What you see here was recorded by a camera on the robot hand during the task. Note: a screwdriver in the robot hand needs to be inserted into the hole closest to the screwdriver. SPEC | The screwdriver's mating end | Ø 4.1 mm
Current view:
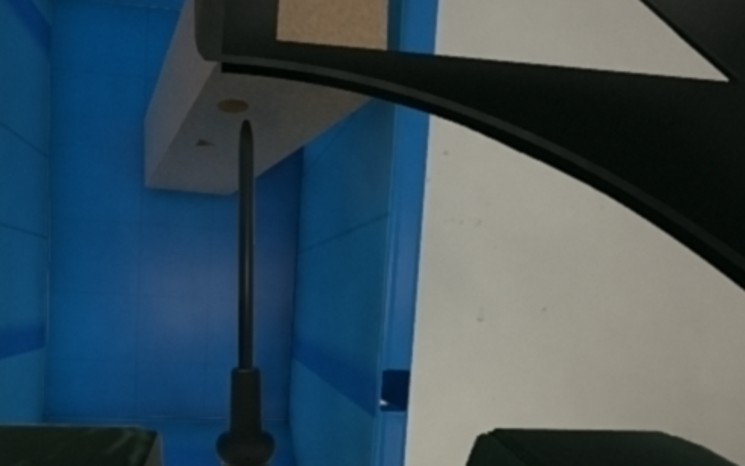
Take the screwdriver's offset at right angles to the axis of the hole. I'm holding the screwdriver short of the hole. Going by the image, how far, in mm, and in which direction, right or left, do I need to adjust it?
3.4 mm, left
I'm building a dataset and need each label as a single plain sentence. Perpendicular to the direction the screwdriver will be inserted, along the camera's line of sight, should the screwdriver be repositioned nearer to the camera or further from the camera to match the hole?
It should be repositioned further from the camera.
